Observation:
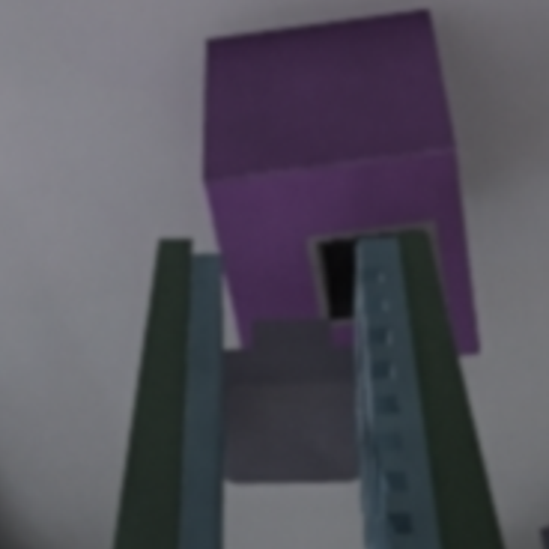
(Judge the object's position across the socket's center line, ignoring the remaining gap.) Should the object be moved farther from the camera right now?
Yes

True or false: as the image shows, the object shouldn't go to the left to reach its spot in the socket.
True

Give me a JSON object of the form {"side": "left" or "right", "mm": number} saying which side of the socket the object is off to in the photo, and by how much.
{"side": "left", "mm": 11}

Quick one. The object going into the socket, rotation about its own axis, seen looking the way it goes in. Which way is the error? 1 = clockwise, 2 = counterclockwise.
1

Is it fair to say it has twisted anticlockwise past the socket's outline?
No

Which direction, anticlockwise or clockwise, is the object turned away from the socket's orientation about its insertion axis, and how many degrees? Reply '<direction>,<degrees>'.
clockwise,9
